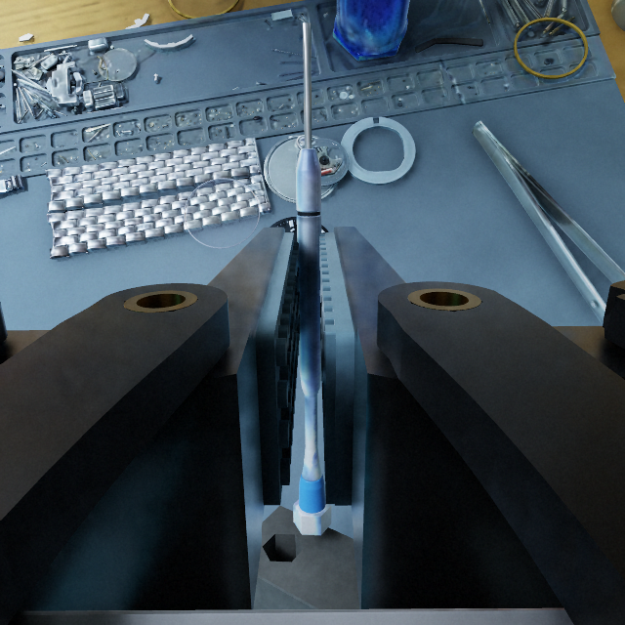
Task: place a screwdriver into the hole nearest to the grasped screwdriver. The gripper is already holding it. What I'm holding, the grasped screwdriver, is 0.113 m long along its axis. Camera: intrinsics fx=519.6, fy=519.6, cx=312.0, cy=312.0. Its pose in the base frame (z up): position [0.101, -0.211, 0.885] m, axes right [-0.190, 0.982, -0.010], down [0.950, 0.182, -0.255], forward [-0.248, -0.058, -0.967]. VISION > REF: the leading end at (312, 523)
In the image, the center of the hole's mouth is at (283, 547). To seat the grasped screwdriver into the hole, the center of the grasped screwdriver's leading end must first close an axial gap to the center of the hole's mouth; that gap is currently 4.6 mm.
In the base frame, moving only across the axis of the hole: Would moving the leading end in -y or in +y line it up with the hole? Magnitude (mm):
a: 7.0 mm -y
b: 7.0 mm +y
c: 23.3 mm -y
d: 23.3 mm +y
a
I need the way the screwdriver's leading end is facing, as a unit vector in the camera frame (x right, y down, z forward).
[0.01, 0.95, 0.32]
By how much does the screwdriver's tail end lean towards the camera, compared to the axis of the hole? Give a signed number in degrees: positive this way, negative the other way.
-1
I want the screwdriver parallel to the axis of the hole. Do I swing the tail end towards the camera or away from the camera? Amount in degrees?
1° towards
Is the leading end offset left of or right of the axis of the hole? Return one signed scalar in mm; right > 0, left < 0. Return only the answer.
7.6
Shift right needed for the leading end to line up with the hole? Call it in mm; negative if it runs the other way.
-7.6
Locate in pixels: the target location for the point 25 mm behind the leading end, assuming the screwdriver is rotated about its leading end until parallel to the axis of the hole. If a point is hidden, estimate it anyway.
(310, 438)
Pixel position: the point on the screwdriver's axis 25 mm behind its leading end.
(311, 437)
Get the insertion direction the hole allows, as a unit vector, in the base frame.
[0.81, 0.17, -0.56]
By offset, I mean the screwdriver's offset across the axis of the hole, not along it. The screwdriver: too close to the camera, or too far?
Too far
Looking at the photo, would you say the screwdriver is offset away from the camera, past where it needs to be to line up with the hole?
Yes
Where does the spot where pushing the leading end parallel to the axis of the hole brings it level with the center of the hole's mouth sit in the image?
(312, 538)
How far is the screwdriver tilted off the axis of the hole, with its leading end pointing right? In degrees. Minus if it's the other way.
-1
